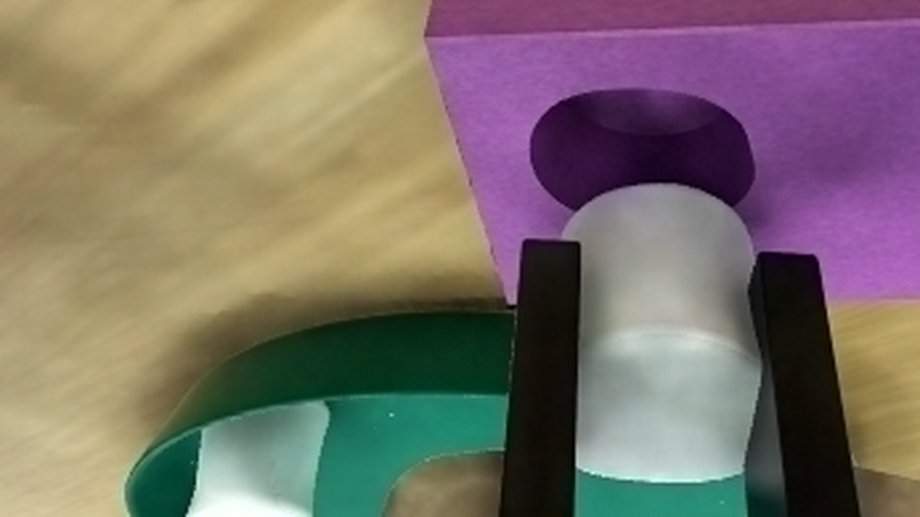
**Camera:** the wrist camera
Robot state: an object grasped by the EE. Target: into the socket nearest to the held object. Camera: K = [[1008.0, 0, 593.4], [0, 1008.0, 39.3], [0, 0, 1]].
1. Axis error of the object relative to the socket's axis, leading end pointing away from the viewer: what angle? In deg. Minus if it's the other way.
+15.3

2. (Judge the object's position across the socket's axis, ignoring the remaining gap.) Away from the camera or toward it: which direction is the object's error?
Away from the camera.

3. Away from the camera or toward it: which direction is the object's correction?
Toward the camera.

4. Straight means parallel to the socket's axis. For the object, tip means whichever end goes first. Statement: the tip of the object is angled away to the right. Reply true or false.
false
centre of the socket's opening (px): (640, 164)
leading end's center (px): (655, 254)
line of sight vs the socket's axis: 53.1°
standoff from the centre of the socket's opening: 4.2 mm
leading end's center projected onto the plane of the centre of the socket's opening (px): (655, 229)
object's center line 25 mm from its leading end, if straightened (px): (654, 427)
